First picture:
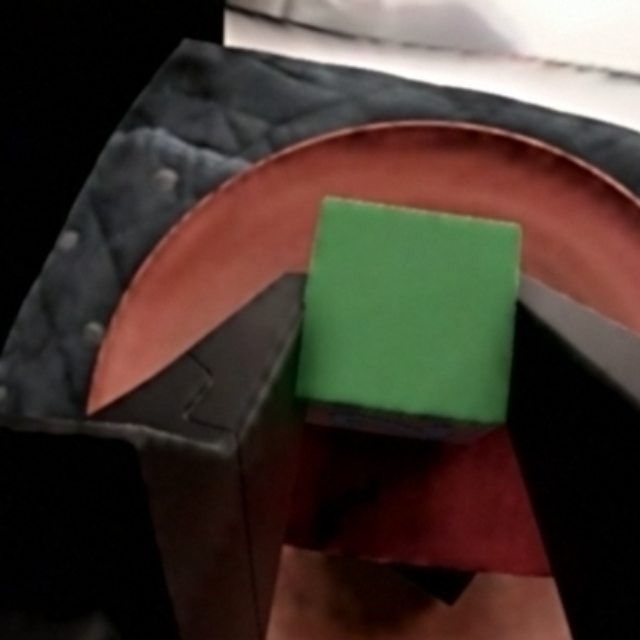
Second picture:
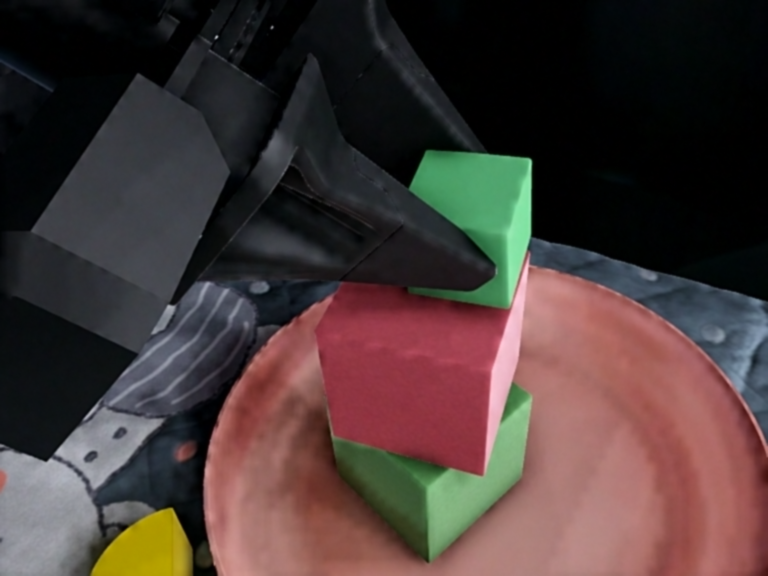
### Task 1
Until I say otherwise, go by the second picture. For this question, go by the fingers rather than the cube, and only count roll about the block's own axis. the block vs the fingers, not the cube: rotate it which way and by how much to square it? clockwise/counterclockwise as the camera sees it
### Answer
counterclockwise, 9°

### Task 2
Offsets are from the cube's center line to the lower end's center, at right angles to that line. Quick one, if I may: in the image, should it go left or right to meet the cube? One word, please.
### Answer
left

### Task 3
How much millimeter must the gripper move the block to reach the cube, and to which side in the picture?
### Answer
12.4 mm to the left

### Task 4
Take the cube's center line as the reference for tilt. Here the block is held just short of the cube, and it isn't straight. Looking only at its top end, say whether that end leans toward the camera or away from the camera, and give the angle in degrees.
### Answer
Toward the camera, 6°

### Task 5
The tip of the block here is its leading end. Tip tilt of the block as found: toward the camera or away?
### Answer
As found, the tip is tilted 6° away from the camera.

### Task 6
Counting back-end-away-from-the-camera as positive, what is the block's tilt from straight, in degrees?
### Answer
-6 degrees

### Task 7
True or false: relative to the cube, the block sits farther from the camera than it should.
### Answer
True

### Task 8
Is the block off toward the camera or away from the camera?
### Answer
away from the camera

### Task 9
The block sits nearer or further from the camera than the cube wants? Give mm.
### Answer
Further, 4.6 mm.

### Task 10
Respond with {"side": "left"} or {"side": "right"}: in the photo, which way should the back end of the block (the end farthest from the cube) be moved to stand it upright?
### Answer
{"side": "right"}

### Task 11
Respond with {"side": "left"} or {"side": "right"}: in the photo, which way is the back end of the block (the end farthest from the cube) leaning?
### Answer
{"side": "left"}
